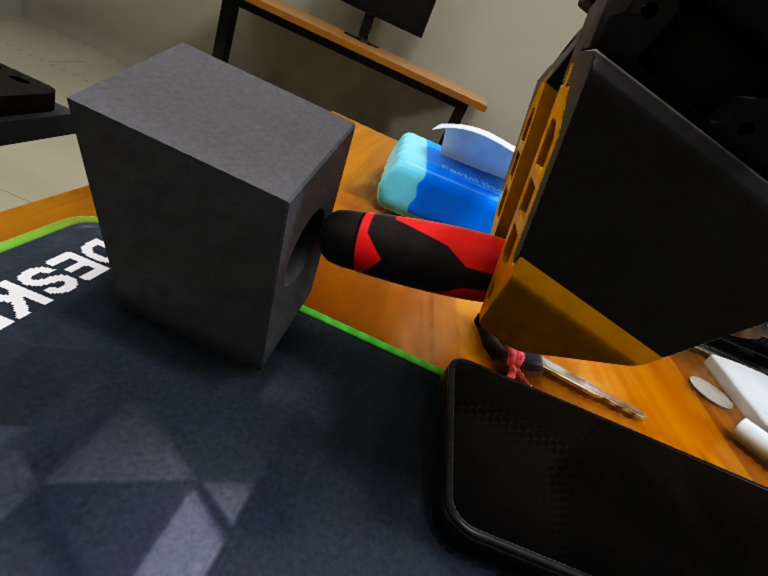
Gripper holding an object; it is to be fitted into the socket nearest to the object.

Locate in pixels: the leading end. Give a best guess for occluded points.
x=322, y=233
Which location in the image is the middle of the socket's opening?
x=304, y=247
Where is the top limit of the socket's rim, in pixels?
x=322, y=208
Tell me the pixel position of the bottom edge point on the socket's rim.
x=287, y=285
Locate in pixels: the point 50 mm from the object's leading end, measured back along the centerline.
x=487, y=269
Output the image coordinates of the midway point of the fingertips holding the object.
x=498, y=317
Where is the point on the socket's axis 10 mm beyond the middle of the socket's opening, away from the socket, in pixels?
x=337, y=262
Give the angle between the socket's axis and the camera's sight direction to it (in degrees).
78°
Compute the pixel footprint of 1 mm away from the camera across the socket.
0.7
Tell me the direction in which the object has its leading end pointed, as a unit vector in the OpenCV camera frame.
[-0.96, -0.23, 0.14]
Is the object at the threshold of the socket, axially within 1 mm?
Yes
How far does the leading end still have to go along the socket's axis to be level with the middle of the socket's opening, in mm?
0.9 mm
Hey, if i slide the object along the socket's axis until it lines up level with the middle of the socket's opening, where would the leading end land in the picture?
x=319, y=231
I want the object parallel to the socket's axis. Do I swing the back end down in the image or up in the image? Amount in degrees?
Down, 12°
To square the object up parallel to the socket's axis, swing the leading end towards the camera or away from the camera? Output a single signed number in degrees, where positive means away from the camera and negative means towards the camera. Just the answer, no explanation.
-8
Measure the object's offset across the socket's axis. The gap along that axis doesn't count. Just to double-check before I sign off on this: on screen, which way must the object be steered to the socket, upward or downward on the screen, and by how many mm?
Downward, 5.9 mm
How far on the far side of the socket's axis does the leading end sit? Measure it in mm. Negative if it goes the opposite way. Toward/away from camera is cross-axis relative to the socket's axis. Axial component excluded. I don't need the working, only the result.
9.7
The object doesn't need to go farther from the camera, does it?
No, it doesn't.
